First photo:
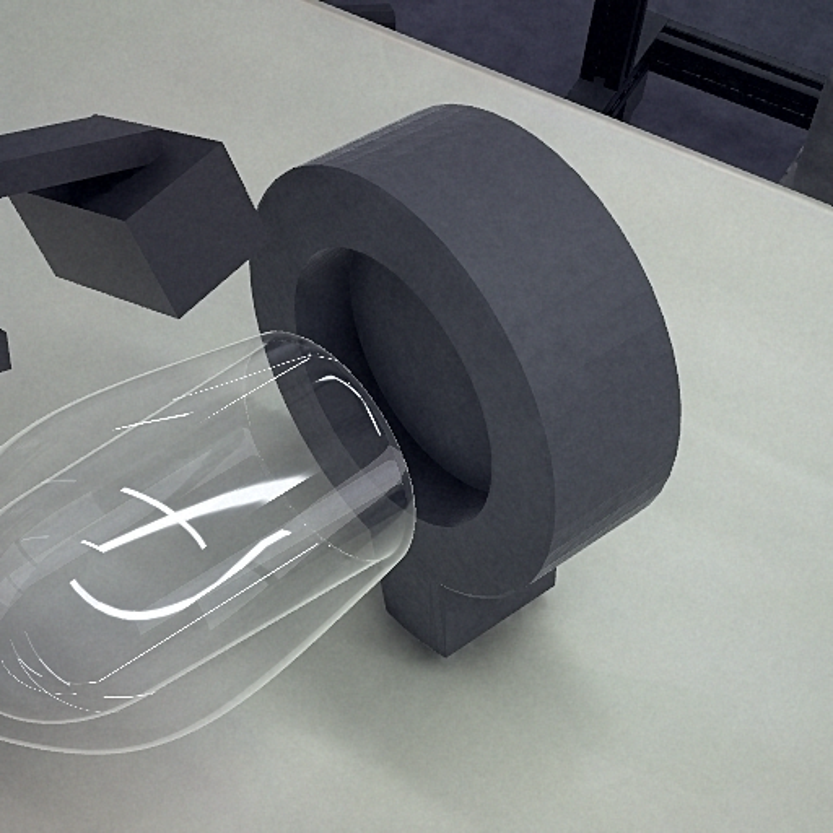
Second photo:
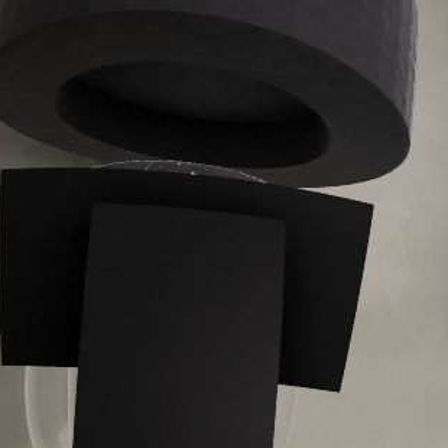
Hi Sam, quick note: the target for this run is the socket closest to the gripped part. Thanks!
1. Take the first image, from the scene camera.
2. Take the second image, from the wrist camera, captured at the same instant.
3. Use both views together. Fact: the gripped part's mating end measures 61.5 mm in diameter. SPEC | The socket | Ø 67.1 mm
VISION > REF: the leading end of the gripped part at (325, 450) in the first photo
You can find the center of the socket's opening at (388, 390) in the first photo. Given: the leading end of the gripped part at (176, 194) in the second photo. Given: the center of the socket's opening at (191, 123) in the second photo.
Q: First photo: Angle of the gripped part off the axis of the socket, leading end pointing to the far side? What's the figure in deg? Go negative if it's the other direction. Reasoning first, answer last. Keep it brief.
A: If it were straight, the gripped part would be seen about 65° from end-on
It's seen about 60° from end-on
Its back end leans 65 - 60 = 5° to the near side, so its leading end points to the far side
Answer: 5
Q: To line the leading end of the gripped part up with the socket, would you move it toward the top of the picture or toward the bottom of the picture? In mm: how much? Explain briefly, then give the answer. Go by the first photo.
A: Leading end at (325, 450), socket at (388, 390)
Gap along the axis ≈ 18.5 mm
Pushed straight in, it lands at (391, 413)
Its miss has a component of 21.9 px toward the bottom of the picture
Scale that way ≈ 4.58 px/mm
Offset = 21.9 / 4.58 = 4.8 mm
Answer: 4.8 mm up
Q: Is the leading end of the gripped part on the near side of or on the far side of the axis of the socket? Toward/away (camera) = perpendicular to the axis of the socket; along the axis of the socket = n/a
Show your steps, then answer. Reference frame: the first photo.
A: The first photo: leading end at (325, 450), socket at (388, 390)
The second photo: leading end at (176, 194), socket at (191, 123)
Let g be the gap along the axis, d the offset away from the first photo's camera, and s the offset downward in the first photo
s ≈ 4.8 mm
In the first photo it looks 18.1 mm out along the axis: 0.88 g + 0.47 d = 18.1
In the second photo it looks -0.7 mm across the axis (right is positive): -0.85 d + 0.52 s = -0.7
Solving: g = 18.6 mm, d = 3.8 mm
Answer: far side
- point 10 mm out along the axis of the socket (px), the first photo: (352, 410)
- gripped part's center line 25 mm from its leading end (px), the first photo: (235, 504)
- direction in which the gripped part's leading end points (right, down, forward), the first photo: [0.72, -0.44, 0.54]
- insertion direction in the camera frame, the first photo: [0.76, -0.44, 0.48]
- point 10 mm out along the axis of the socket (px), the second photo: (185, 158)
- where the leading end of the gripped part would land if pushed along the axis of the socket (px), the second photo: (187, 131)
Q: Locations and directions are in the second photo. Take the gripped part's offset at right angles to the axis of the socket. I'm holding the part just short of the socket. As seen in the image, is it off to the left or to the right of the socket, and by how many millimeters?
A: To the left, 0.7 mm
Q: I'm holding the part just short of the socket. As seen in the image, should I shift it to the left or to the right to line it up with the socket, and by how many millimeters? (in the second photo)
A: To the right, 0.7 mm
